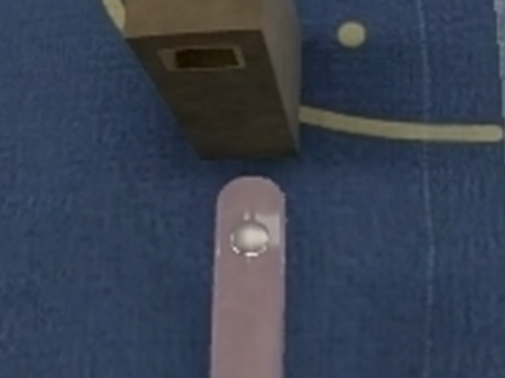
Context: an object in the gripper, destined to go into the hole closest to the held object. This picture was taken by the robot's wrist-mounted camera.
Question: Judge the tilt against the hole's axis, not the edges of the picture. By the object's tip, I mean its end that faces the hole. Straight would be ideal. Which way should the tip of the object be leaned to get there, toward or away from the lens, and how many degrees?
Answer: Toward the lens, 7°
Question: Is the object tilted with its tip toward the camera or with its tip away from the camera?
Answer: It's tilted 7° with its tip away from the camera.
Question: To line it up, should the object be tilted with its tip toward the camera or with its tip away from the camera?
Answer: Tilt it 7° with its tip toward the camera.
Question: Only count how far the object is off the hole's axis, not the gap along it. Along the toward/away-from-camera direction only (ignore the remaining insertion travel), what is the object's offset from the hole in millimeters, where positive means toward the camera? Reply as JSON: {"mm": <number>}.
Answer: {"mm": 3.2}
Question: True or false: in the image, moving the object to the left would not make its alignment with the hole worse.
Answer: True
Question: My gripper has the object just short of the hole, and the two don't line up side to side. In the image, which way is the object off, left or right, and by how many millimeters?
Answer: Right, 9.5 mm
